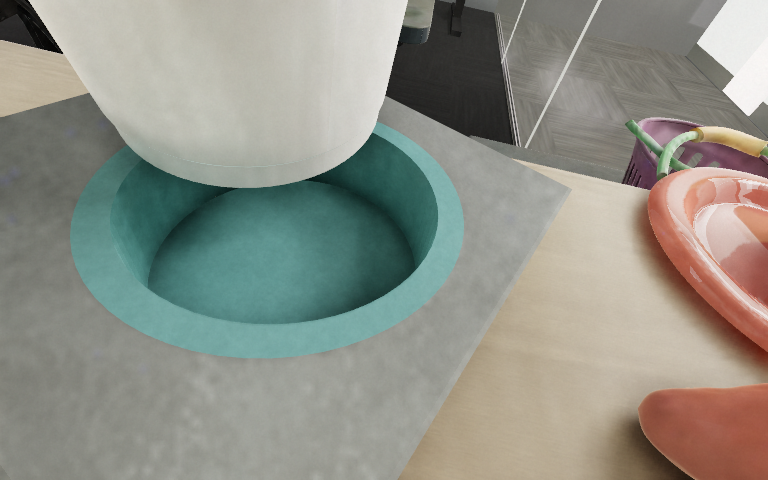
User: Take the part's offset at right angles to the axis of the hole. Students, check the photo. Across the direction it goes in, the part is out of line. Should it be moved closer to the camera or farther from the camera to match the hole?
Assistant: Closer
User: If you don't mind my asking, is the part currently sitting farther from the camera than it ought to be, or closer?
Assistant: farther
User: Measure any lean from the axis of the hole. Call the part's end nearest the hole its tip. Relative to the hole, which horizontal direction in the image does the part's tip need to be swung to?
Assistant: Left
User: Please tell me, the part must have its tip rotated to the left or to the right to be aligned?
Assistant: To the left.
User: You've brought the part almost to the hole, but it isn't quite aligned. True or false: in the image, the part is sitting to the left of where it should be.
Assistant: True
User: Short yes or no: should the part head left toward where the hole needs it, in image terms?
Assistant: No
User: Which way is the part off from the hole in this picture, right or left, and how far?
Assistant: Left, 6.5 mm
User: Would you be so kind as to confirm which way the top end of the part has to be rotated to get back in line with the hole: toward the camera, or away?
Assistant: Away
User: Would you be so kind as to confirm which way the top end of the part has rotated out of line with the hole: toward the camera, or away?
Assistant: Toward
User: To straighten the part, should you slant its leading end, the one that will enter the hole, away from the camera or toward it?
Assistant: toward
